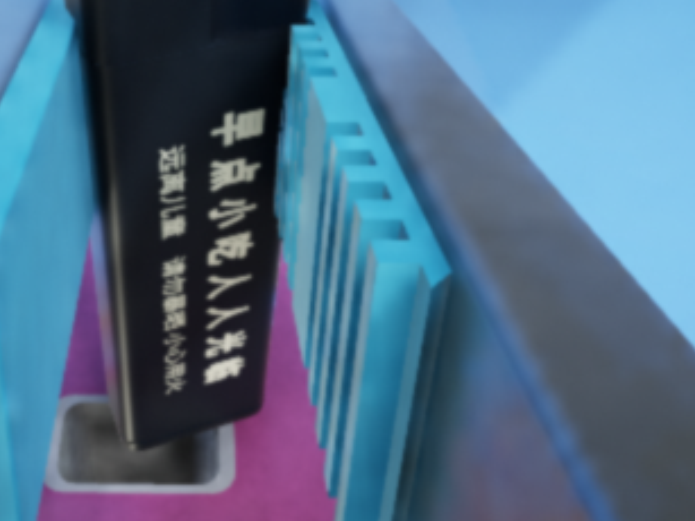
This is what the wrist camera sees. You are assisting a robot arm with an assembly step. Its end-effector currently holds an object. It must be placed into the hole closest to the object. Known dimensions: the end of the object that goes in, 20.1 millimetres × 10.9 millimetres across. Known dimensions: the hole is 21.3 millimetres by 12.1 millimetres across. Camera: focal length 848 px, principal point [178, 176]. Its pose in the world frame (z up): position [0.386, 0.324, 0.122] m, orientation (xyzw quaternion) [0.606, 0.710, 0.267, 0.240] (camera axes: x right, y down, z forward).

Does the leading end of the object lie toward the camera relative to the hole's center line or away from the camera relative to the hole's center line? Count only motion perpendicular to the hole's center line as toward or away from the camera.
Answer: away

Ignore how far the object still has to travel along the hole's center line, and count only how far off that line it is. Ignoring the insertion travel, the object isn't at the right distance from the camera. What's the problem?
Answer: It's too far from the camera.

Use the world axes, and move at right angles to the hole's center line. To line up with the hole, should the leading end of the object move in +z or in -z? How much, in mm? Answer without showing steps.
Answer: +z, 5 mm

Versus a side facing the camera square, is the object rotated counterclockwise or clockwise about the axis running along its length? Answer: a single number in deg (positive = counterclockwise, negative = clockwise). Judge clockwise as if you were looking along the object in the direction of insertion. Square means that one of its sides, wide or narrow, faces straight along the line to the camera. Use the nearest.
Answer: +19.4

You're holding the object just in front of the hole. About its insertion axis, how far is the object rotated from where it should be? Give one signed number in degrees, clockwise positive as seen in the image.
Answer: -19.7°

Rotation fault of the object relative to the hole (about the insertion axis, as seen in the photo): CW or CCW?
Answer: CCW

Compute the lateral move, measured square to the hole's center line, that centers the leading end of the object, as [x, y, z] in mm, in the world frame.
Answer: [0.9, -6.0, 5.3]

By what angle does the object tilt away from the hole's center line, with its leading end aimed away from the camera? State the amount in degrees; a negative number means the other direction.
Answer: +1.0

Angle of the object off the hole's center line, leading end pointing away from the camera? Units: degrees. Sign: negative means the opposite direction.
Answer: +1.0

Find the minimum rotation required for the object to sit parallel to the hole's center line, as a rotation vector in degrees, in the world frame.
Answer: [0, -1, 0]

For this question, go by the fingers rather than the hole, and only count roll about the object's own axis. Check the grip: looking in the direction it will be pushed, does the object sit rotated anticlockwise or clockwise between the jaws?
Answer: It sits rotated anticlockwise between the jaws.

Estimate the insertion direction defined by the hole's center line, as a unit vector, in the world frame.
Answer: [0.99, 0.16, 0.00]

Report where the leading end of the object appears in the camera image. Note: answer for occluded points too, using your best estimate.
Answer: [185, 402]

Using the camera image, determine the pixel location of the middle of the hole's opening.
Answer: [139, 441]

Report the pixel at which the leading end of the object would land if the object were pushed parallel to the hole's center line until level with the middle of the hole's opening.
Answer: [185, 408]
